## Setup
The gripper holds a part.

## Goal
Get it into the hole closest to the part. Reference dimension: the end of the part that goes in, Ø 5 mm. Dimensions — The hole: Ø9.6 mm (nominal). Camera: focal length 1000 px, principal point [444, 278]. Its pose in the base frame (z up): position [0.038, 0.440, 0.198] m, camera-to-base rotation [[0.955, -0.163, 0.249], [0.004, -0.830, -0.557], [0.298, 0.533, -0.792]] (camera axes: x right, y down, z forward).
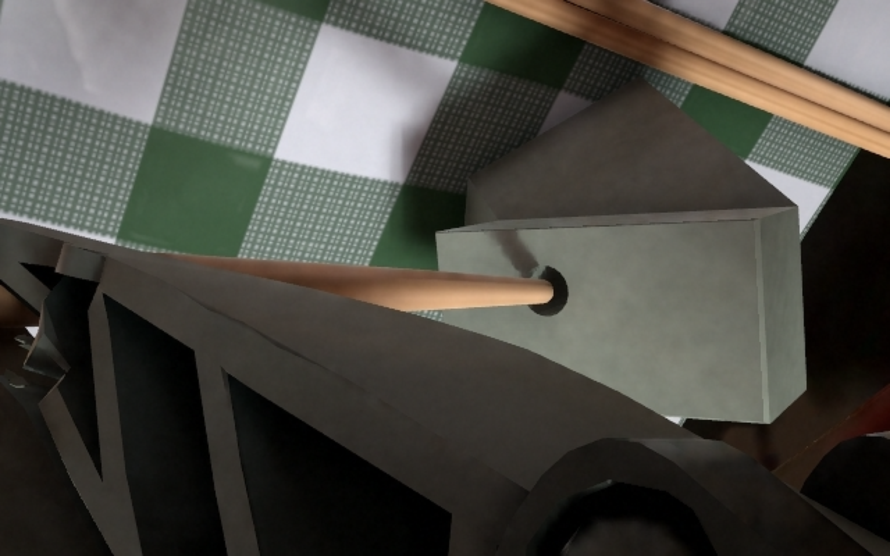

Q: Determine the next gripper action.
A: Tilt the part's tail end 6 deg down in the image and 10 deg farther from the camera, pivoting on its leading end. Then guide it straight in.
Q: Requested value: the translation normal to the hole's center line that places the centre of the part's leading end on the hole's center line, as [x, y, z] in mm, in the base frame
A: [-0.2, -0.1, -0.1]
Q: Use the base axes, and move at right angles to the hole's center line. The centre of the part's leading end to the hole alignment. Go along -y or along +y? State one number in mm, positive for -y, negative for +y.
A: 0.1
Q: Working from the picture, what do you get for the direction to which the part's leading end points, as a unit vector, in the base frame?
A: [0.64, -0.51, -0.57]
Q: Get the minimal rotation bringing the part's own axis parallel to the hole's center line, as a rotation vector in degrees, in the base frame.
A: [5, -4, 9]
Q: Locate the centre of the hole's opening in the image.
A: [545, 291]
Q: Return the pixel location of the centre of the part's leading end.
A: [544, 291]
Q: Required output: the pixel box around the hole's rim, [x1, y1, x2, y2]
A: [522, 265, 568, 316]
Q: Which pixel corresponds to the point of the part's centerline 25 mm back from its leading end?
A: [490, 290]
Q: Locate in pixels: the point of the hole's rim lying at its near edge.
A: [567, 283]
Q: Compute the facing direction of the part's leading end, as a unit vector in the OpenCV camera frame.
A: [0.44, 0.02, 0.90]
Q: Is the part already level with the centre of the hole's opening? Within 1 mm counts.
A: yes
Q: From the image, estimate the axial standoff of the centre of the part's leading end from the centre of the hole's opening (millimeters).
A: 0.8
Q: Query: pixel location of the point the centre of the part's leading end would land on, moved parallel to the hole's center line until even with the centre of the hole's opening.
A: [546, 290]
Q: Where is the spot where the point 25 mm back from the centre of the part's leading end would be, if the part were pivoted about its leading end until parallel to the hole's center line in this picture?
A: [474, 314]
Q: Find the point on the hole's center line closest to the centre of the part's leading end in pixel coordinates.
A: [543, 291]
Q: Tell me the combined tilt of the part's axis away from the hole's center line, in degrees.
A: 11
